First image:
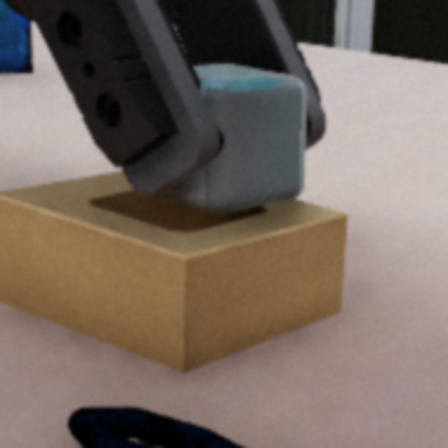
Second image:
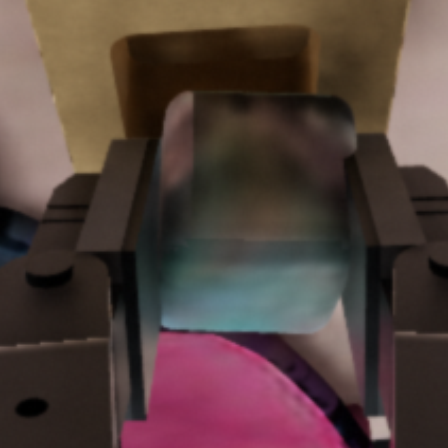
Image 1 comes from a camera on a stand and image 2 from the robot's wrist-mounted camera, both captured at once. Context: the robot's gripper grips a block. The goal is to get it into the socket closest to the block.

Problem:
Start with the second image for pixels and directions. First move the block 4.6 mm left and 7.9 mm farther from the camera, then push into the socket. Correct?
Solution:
Not yet. That move goes the wrong way. Swing the block's rear end 3.0° farther from the camera, pivoting on its leading end. Turn it 8.6° counterclockwise, as seen from its rear end. Move the block 4.6 mm left and 7.9 mm closer to the camera. Then slide it straight in.
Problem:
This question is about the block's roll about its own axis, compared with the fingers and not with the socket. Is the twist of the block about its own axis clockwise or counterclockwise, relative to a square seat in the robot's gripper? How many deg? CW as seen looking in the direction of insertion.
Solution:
8.8° clockwise
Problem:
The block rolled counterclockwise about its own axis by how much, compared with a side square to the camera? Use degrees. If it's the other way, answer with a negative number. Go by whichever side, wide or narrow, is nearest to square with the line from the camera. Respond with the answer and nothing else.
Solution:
-8.6
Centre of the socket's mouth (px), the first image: [178, 205]
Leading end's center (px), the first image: [223, 197]
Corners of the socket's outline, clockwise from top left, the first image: [74, 200], [175, 181], [279, 211], [182, 234]
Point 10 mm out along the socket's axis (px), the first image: [179, 158]
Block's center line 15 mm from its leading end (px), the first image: [222, 124]
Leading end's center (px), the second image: [249, 136]
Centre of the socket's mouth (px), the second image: [216, 90]
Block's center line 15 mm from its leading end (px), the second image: [251, 227]
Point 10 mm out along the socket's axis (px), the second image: [217, 151]
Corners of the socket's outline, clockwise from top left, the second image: [103, 29], [321, 23], [313, 142], [127, 147]
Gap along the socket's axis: 2.9 mm
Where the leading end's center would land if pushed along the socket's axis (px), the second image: [249, 120]
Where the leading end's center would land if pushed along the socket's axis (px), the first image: [223, 210]
